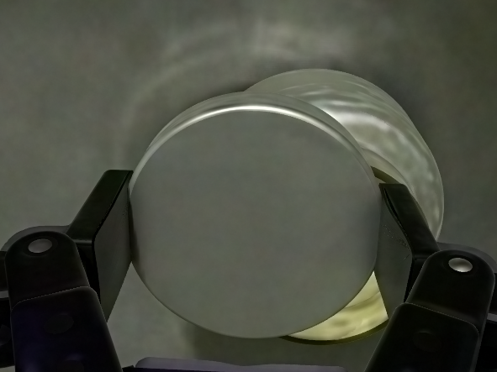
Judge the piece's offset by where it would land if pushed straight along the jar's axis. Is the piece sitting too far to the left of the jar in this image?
Yes
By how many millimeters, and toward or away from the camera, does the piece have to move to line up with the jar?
16.8 mm away from the camera.
